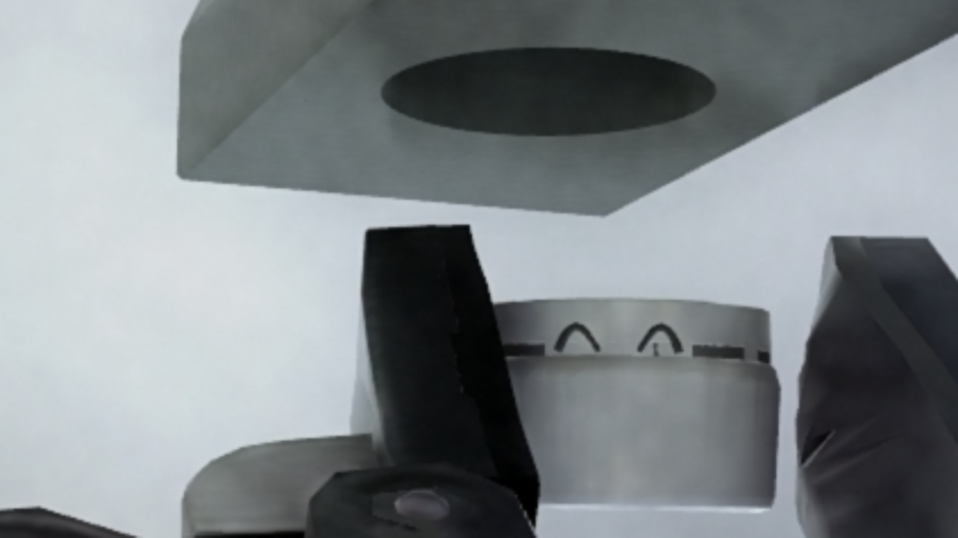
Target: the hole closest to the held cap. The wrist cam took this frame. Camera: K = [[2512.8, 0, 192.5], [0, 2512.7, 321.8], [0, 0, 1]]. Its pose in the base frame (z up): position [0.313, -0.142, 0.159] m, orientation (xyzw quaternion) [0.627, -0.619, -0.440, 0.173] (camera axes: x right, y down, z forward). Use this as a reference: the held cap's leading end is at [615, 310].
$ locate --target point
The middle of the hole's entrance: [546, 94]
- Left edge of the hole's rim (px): [380, 95]
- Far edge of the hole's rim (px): [548, 136]
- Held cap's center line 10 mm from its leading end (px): [614, 456]
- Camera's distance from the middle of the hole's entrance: 17.8 cm
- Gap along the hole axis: 15 mm
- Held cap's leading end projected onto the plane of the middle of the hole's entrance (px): [616, 91]

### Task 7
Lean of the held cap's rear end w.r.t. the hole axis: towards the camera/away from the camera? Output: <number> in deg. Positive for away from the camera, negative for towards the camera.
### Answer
6.0

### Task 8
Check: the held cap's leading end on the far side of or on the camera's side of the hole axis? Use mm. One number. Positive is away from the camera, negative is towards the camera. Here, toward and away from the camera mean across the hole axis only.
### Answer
-1

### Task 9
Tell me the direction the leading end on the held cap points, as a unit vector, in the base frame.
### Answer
[0.56, 0.18, -0.81]

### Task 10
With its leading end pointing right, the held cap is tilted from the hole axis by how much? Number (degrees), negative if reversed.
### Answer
0.1

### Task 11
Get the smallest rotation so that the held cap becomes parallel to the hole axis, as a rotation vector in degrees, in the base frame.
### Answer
[0, 6, 2]

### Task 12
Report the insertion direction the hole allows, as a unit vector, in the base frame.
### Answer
[0.47, 0.20, -0.86]

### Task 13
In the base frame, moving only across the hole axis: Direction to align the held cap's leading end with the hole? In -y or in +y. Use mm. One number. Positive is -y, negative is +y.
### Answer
-5

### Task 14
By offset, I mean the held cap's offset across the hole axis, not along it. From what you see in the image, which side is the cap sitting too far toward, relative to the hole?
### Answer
The right

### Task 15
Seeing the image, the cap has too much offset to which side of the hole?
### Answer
The right
